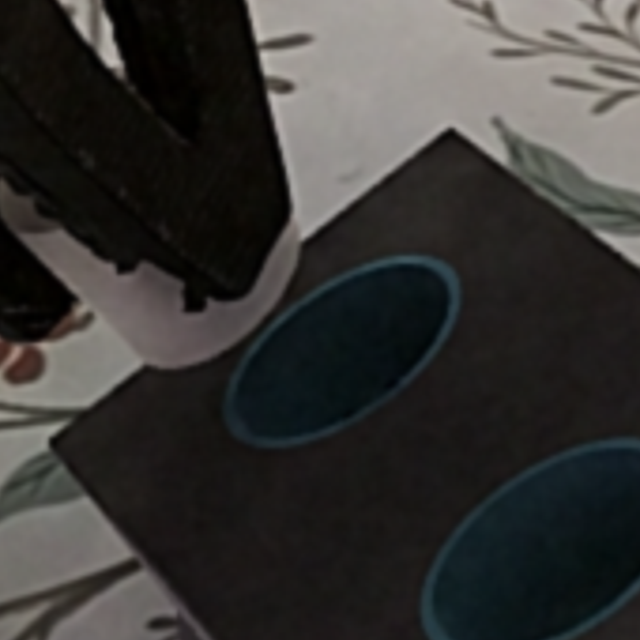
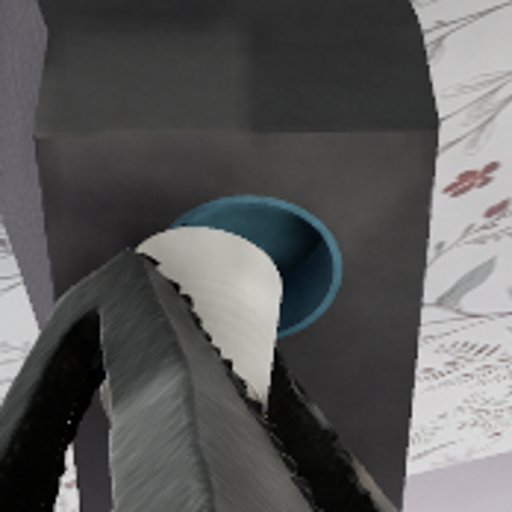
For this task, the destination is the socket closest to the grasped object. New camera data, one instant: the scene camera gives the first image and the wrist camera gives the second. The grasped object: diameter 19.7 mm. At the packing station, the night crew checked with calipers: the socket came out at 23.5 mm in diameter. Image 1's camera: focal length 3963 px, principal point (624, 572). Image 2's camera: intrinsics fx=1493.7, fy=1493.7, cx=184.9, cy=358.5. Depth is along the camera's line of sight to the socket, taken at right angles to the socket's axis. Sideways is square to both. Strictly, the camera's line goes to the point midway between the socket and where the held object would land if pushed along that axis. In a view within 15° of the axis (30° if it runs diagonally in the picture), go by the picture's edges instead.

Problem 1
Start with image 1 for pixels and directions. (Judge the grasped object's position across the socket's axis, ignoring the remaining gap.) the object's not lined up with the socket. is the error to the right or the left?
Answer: to the left
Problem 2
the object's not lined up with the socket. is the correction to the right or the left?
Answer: to the right
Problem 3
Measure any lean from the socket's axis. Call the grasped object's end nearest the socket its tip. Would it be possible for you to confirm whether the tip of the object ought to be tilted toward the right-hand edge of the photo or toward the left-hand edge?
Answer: It ought to be tilted toward the left-hand edge.
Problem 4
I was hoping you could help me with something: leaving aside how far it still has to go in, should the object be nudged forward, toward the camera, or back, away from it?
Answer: forward
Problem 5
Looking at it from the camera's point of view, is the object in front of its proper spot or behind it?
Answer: behind
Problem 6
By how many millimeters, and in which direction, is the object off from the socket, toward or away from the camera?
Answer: 6.5 mm away from the camera
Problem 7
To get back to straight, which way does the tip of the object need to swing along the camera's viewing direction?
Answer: Toward the camera
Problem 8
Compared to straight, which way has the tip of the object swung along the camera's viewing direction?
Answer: Away from the camera
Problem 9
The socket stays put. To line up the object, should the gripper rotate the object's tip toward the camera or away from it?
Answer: Rotate the tip 8° toward the camera.
